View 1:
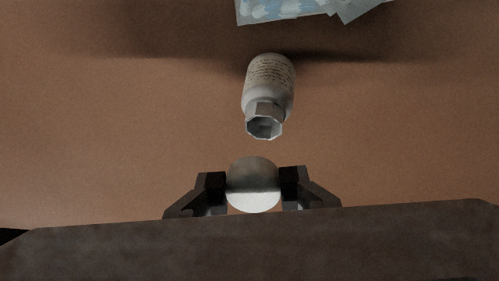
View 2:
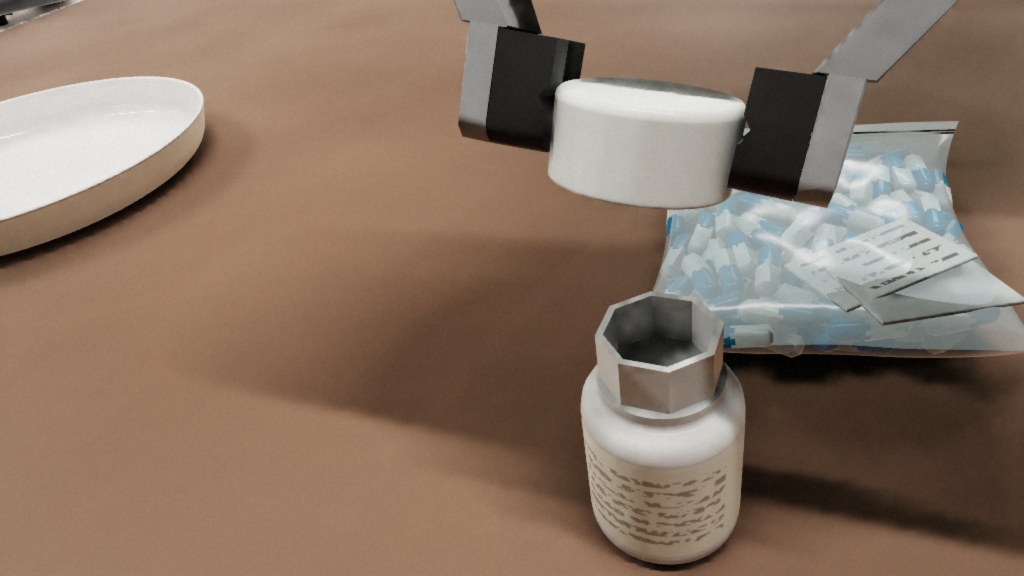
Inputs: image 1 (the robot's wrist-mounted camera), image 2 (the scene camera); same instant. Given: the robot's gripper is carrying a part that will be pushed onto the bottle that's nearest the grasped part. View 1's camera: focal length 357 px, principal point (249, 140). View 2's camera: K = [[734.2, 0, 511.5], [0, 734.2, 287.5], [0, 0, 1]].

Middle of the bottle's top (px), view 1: (263, 128)
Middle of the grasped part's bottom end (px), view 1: (253, 176)
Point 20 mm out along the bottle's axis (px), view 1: (259, 154)
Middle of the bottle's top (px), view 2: (658, 329)
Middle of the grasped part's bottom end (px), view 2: (637, 181)
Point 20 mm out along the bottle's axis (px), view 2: (656, 240)
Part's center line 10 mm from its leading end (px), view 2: (647, 119)
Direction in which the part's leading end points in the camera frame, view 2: [-0.07, 0.91, 0.41]
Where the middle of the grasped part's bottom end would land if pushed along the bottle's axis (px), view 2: (645, 337)
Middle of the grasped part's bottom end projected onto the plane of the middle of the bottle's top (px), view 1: (260, 130)
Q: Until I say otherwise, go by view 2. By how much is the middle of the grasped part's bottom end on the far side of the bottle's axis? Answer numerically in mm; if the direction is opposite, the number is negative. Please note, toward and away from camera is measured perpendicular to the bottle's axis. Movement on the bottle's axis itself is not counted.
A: -2
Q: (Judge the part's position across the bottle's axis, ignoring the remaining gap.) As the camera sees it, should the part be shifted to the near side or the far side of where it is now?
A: the far side
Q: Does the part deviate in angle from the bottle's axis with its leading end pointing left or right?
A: Left
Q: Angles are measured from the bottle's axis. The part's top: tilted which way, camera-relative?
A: Away from the camera.
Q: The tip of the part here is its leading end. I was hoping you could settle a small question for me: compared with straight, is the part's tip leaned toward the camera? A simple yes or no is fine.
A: Yes
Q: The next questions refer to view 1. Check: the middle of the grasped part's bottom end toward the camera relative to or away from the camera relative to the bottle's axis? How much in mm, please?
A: 3 mm away
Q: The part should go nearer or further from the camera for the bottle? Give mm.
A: Nearer, 3 mm.
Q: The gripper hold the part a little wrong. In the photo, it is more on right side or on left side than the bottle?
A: Left side
